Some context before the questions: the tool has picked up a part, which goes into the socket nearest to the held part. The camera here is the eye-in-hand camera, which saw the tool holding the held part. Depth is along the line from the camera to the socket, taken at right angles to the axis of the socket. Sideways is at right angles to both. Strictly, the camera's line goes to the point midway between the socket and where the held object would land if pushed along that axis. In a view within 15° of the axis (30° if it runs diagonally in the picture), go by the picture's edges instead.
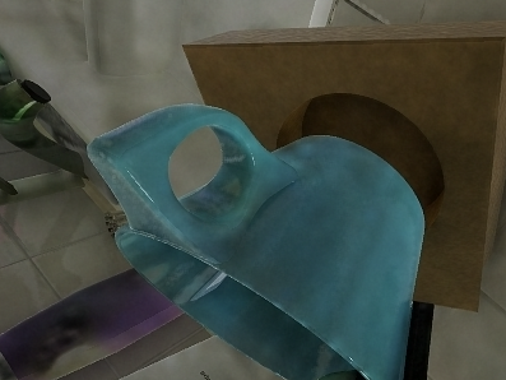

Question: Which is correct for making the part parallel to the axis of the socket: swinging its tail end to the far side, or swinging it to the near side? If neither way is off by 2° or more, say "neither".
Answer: near side

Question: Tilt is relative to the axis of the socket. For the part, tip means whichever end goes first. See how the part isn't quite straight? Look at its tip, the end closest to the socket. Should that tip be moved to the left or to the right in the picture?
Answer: Left

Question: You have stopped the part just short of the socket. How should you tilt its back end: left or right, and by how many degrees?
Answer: Right, 4°
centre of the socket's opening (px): [356, 181]
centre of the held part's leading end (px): [353, 200]
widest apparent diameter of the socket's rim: 180 px
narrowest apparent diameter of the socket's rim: 140 px
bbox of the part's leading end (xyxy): [287, 133, 425, 252]
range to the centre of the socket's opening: 15.9 cm
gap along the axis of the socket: 12.2 mm
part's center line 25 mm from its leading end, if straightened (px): [329, 238]
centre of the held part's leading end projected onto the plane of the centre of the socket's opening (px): [362, 184]
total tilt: 14°
